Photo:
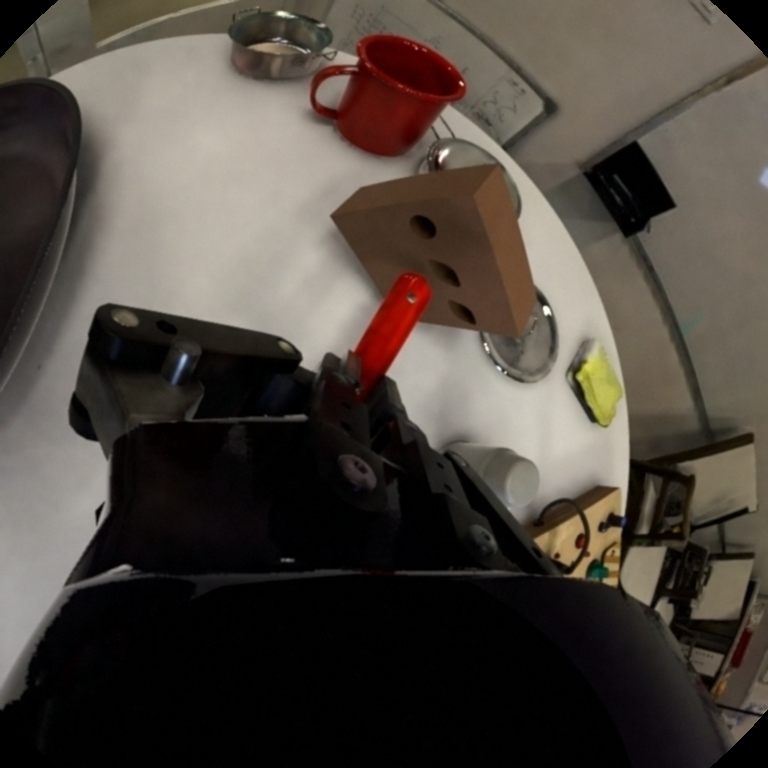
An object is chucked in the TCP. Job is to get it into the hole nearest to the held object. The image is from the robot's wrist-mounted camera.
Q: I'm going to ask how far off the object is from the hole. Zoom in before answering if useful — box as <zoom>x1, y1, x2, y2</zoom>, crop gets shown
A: <zoom>370, 220, 520, 370</zoom>
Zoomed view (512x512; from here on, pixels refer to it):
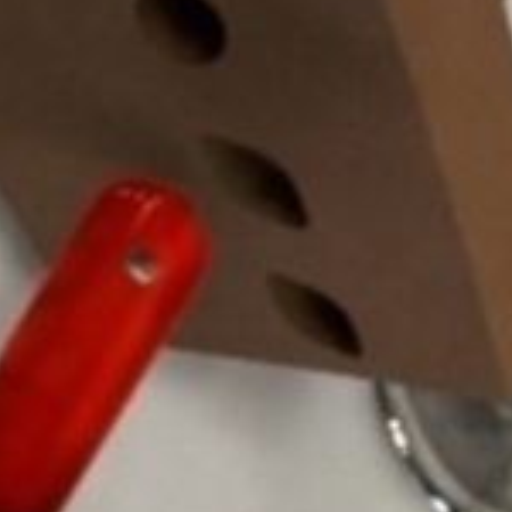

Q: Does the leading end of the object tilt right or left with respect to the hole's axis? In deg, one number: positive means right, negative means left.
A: -4
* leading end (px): (173, 196)
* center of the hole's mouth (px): (255, 182)
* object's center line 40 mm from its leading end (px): (45, 409)
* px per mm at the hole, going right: 6.7
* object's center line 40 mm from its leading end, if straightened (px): (30, 396)
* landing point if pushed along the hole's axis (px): (204, 155)
